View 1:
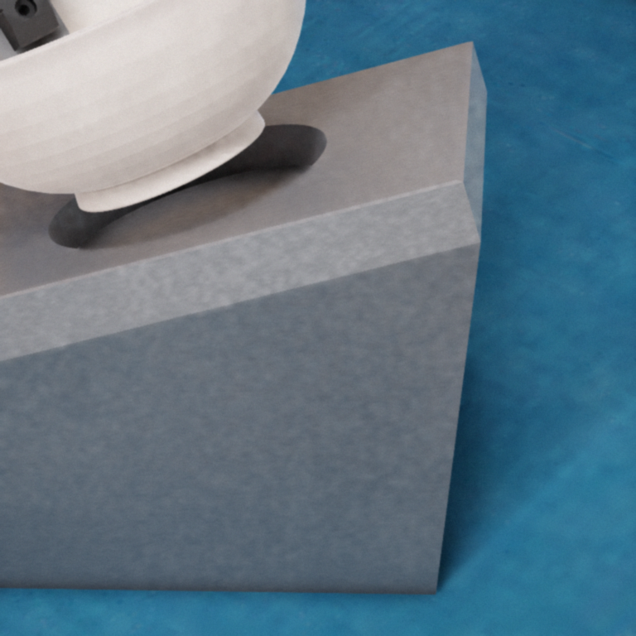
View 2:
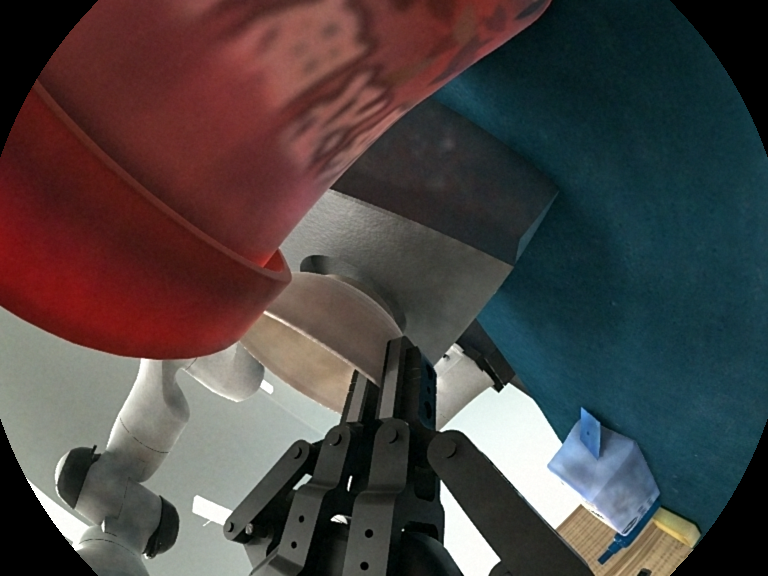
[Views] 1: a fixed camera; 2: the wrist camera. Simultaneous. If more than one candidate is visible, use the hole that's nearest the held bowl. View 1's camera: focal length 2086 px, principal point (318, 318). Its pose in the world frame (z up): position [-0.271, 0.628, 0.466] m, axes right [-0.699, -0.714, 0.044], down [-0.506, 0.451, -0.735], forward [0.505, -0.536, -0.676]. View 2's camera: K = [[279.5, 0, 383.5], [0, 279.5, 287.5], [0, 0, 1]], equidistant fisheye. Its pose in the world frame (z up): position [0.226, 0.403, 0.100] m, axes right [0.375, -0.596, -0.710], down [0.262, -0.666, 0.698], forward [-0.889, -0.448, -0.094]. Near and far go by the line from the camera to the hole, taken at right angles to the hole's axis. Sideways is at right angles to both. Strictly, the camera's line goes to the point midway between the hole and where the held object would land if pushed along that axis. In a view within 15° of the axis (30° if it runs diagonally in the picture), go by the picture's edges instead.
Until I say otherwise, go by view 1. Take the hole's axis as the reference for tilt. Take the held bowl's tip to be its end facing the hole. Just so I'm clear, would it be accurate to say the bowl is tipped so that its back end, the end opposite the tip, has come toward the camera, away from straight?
No
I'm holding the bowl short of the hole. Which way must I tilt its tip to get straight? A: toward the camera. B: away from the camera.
B
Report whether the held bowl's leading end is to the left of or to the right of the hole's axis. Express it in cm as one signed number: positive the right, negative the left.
-0.24
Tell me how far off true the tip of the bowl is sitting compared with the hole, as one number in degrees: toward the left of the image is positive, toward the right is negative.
-5°
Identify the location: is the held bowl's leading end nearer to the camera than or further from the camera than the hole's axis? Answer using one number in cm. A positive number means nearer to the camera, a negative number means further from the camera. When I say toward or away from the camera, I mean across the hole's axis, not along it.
-0.61
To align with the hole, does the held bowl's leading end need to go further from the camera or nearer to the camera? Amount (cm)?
nearer, 0.61 cm
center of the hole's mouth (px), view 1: (188, 183)
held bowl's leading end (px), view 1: (172, 164)
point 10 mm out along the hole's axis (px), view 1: (176, 150)
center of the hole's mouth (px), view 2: (351, 301)
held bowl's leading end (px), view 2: (354, 308)
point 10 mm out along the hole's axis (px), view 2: (343, 313)
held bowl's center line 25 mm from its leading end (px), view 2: (334, 339)
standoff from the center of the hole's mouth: 0.49 cm
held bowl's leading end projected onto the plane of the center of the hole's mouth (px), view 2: (358, 302)
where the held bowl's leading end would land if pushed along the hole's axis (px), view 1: (178, 180)
